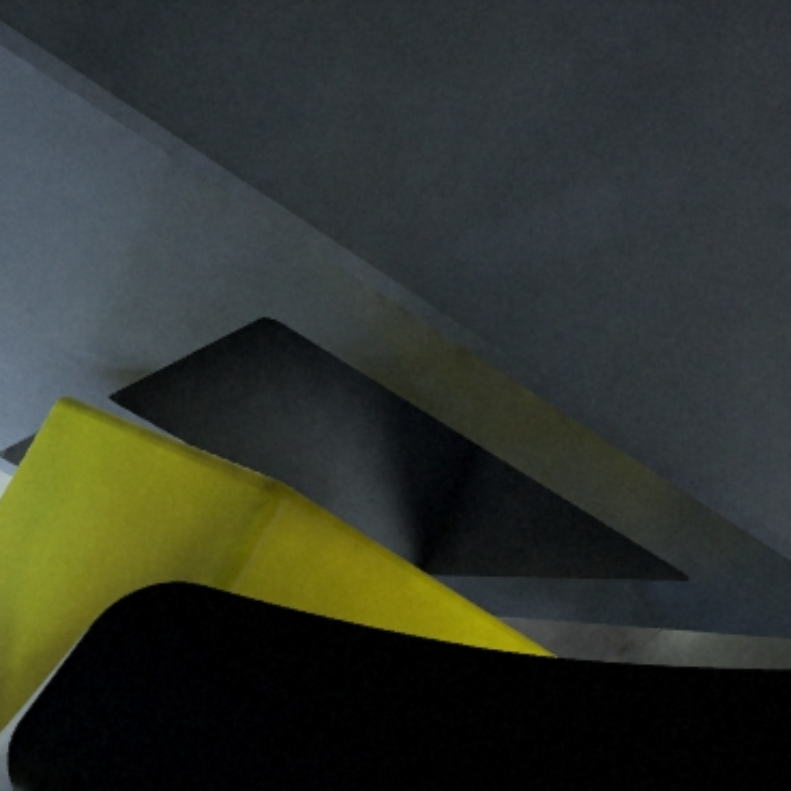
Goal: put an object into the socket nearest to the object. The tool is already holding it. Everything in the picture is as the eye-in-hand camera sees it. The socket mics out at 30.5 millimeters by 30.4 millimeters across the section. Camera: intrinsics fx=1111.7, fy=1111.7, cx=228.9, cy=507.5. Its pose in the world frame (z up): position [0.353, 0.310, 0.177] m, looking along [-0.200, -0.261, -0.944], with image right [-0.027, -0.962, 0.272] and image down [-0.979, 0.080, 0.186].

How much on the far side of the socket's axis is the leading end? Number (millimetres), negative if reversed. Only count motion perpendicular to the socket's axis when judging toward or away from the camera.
-0.2

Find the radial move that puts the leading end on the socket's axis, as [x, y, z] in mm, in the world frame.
[-0.7, -1.3, 0.5]

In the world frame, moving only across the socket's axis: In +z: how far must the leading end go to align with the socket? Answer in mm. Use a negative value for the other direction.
0.5

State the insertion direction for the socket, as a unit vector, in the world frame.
[0.82, -0.52, -0.25]

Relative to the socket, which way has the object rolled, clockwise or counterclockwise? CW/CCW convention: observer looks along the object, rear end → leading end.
Clockwise

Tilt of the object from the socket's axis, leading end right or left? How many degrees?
5 deg right

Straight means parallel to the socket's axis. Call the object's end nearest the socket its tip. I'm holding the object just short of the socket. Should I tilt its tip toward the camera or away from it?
Away from the camera.

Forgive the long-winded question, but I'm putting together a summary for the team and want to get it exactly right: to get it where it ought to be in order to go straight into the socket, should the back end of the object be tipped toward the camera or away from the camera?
Toward

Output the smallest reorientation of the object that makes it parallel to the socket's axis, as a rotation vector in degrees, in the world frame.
[6, 9, 1]

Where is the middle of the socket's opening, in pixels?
(363, 477)

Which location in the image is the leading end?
(315, 528)

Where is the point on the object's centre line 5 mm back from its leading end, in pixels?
(278, 595)

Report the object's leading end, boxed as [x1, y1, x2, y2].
[58, 389, 604, 684]

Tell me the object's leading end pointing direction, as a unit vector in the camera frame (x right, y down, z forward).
[0.49, -0.87, 0.04]

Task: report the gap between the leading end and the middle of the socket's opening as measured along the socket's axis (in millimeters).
4.6

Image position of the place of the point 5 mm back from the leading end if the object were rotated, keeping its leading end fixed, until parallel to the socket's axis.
(285, 597)

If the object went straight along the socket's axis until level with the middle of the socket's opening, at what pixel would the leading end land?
(342, 467)
